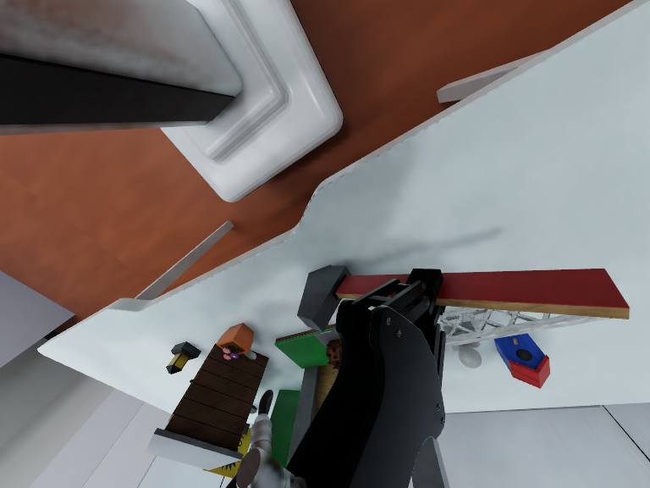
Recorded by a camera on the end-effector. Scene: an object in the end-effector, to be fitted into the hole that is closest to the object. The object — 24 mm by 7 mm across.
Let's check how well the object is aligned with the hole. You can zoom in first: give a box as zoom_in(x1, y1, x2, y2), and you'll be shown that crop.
zoom_in(290, 230, 390, 330)
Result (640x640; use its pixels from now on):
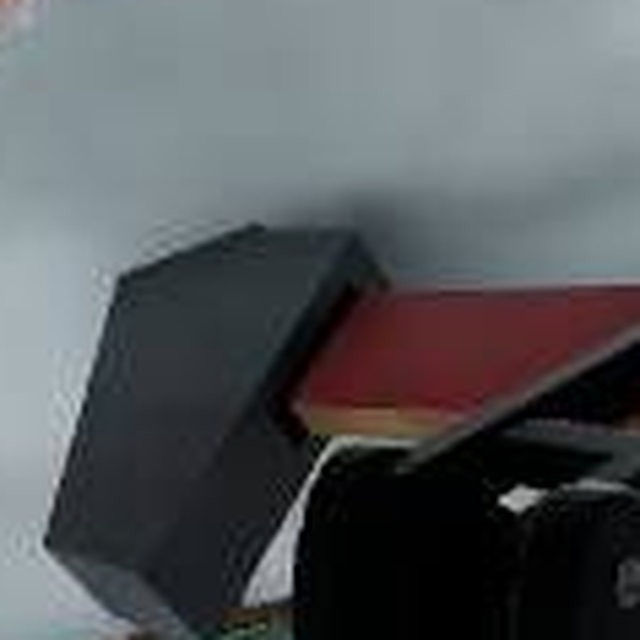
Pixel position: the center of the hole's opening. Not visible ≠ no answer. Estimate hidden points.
(323, 361)
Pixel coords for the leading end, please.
(335, 361)
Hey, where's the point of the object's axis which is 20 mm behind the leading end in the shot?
(447, 363)
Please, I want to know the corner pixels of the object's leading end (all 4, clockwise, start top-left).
(361, 290), (380, 324), (308, 437), (286, 401)
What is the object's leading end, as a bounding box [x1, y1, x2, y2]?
[286, 290, 380, 437]
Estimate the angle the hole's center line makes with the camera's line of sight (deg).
49
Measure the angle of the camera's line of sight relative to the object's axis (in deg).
51
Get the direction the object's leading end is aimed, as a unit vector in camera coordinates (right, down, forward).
[-0.71, 0.14, 0.69]
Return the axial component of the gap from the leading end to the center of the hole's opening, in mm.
2
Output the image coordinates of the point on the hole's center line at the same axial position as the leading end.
(335, 362)
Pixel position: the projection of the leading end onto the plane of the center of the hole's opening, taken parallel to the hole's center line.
(324, 360)
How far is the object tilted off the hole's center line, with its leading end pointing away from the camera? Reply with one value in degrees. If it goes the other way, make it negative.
-1
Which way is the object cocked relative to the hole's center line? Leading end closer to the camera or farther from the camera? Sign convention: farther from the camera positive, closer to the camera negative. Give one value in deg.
-1
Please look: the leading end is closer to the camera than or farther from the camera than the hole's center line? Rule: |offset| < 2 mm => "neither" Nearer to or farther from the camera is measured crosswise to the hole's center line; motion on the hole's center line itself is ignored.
neither
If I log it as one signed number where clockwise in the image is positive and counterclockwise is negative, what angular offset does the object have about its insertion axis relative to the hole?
6°
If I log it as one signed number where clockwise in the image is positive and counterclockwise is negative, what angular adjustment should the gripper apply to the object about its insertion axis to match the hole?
-6°
